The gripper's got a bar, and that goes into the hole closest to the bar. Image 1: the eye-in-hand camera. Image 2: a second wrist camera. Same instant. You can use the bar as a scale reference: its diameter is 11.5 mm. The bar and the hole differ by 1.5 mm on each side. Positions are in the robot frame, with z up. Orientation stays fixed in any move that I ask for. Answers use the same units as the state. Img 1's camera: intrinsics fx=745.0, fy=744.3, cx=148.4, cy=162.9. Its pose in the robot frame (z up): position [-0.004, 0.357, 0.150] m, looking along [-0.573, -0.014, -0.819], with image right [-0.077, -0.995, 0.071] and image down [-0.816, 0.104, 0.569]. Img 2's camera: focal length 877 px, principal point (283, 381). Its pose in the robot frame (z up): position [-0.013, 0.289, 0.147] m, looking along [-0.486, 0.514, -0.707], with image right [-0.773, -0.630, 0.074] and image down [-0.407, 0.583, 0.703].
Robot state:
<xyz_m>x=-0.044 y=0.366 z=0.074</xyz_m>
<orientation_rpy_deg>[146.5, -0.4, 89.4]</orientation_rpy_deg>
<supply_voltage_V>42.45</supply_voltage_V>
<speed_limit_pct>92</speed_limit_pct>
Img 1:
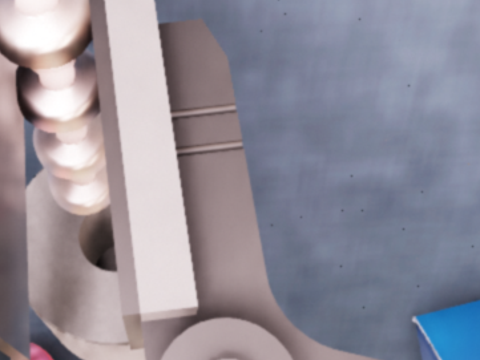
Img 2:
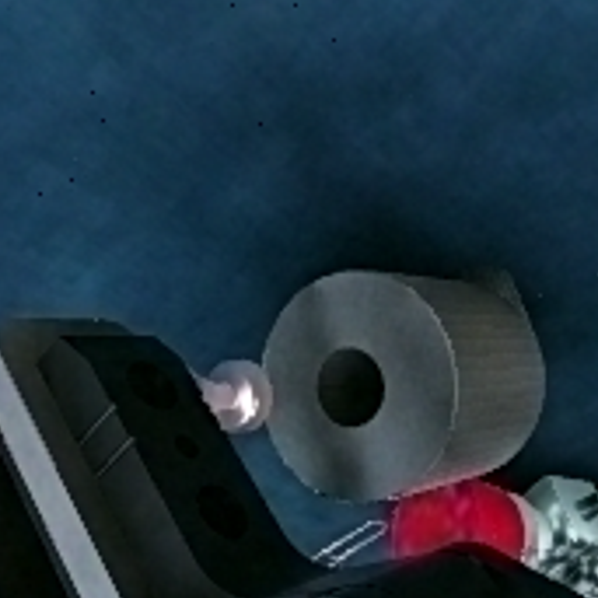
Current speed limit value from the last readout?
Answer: 92%

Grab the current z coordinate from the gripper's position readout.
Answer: 0.074

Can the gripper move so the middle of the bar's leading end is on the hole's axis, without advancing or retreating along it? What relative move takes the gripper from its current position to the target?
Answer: x=-0.001 y=-0.003 z=0.002
